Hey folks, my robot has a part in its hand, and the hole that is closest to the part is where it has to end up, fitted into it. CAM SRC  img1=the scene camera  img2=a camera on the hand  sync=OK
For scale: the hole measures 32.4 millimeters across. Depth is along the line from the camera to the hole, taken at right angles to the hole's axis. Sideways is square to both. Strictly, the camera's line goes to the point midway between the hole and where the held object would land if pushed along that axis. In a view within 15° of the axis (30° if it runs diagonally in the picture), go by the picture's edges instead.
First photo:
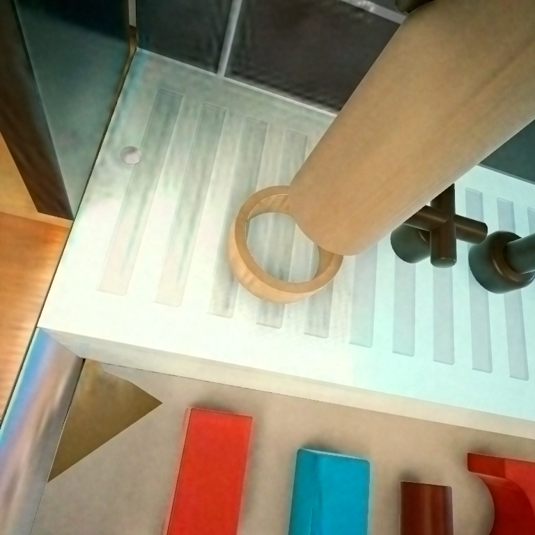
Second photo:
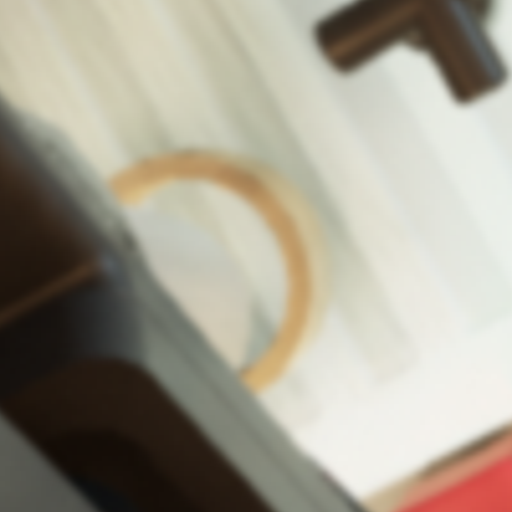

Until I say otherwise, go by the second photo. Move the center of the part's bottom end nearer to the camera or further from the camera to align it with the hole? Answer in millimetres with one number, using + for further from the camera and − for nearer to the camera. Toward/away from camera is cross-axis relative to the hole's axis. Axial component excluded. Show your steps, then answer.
The second photo: leading end at (148,320), hole at (184,285)
The first photo: leading end at (334,209), hole at (291,237)
Let g be the gap along the axis, d the offset away from the second photo's camera, and s the offset downward in the second photo
s ≈ 2.6 mm
In the second photo it looks 6.4 mm out along the axis: 0.33 g + 0.95 d - 0.01 s = 6.4
In the first photo it looks 13.6 mm out along the axis: 0.5 g - 0.35 d - 0.79 s = 13.6
Solving: g = 29.0 mm, d = -3.3 mm
Final answer: 3.3

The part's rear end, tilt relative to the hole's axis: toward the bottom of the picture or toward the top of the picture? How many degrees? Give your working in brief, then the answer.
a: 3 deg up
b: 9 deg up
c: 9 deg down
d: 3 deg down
Leading end at (148,320)
10 mm back along its center line: (123,318)
If it were straight, that would be at (123,331)
The difference has a component of 11.4 px toward the top of the picture
At about 7.64 px/mm, that's 11.4 / 7.64 = 1.5 mm
Its rear end leans asin(1.5 / 10) = 9° that way, so its leading end points toward the bottom of the picture
Final answer: b

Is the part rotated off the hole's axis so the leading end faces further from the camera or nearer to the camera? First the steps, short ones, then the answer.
Leading end at (148,320)
10 mm back along its center line: (123,318)
If it were straight, that would be at (123,331)
The difference has a component of 4.7 px nearer to the camera
At about 7.12 px/mm, that's 4.7 / 7.12 = 0.7 mm
Its rear end leans asin(0.7 / 10) = 4° that way, so its leading end points further from the camera
Final answer: Further

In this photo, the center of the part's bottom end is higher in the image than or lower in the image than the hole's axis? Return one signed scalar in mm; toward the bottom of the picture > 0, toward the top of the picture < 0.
2.6

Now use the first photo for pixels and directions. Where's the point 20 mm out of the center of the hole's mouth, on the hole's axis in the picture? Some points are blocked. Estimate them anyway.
(313,211)

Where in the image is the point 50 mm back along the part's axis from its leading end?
(480,55)

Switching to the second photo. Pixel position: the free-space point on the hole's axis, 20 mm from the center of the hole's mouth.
(141,302)

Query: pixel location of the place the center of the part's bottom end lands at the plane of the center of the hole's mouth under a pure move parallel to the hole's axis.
(208,292)

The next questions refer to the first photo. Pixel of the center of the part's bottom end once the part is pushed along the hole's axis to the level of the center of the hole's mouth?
(298,246)

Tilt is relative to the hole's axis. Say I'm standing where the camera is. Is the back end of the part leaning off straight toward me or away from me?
Away
